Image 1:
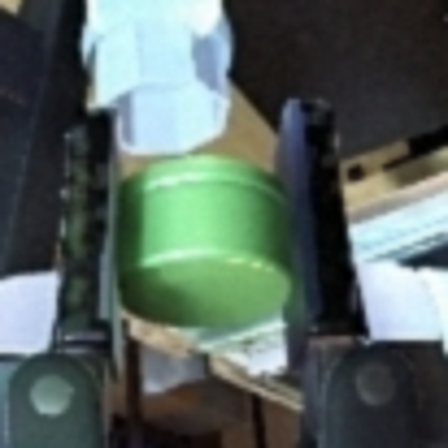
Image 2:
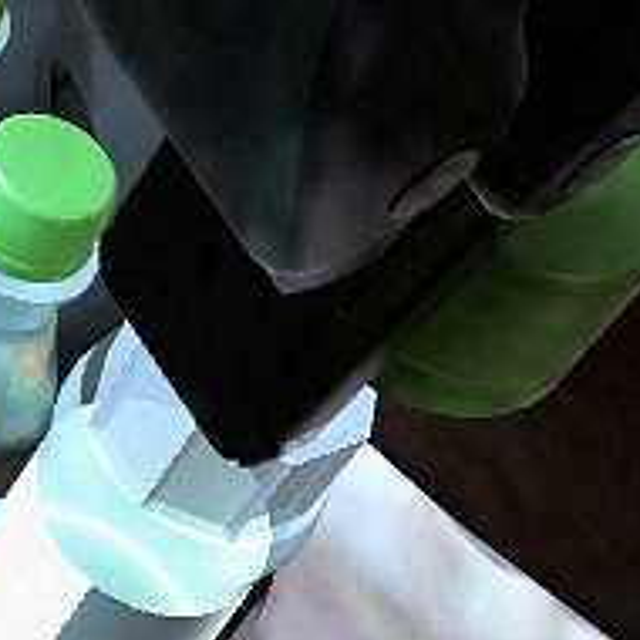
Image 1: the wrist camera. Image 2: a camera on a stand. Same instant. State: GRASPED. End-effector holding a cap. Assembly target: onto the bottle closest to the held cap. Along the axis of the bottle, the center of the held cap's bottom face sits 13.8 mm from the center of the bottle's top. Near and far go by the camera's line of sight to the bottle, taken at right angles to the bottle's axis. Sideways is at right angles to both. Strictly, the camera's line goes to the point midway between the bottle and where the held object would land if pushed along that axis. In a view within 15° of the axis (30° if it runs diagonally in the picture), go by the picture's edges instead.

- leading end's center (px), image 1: (200, 204)
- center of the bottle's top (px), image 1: (162, 117)
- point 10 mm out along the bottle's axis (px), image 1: (165, 169)
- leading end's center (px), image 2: (421, 269)
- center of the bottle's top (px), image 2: (264, 350)
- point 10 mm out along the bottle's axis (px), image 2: (318, 274)
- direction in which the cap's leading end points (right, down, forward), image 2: [-0.33, 0.43, 0.84]
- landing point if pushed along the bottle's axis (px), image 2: (339, 374)
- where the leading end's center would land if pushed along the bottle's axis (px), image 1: (193, 132)

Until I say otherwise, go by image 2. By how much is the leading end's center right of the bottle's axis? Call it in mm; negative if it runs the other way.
6.2

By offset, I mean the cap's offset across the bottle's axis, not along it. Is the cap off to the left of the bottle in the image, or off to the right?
It's off to the right.

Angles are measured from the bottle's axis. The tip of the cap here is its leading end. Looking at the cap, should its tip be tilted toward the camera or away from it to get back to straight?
toward

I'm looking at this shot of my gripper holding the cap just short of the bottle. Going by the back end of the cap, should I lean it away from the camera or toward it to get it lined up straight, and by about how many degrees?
Away from the camera, 3°

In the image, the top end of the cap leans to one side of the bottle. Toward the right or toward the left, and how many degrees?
Toward the left, 2°

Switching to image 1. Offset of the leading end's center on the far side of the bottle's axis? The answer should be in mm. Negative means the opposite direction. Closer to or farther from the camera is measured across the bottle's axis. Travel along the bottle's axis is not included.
4.9

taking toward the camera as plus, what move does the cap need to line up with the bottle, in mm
+4.9 mm
